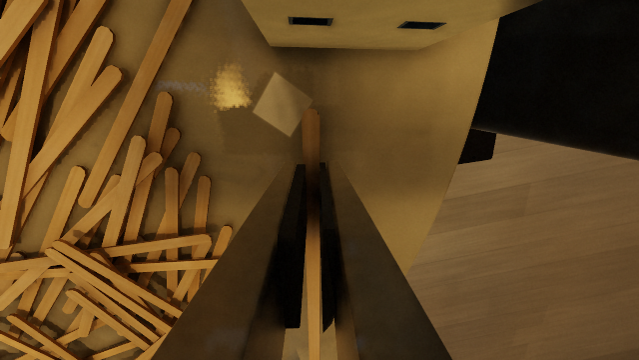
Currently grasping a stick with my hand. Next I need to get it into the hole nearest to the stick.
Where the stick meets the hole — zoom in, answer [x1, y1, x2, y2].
[170, 0, 430, 260]
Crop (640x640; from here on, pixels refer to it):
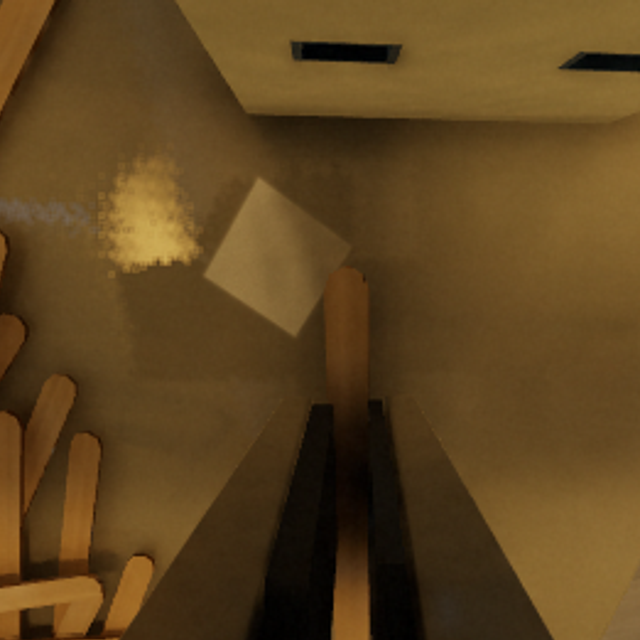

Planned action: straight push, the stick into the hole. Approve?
Not yet. Turn the stick 15° clockwise, as seen from its tail end. Then guide it straight in.
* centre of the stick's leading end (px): (346, 266)
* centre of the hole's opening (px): (345, 53)
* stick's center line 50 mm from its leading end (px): (351, 594)
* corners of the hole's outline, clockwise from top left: (300, 43), (392, 46), (386, 62), (302, 59)
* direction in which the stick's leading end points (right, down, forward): [0.00, -0.93, -0.38]
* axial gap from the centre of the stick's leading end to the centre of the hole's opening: 22 mm
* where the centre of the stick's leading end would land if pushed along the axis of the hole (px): (345, 54)
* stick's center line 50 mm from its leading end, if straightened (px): (347, 596)
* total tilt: 1°
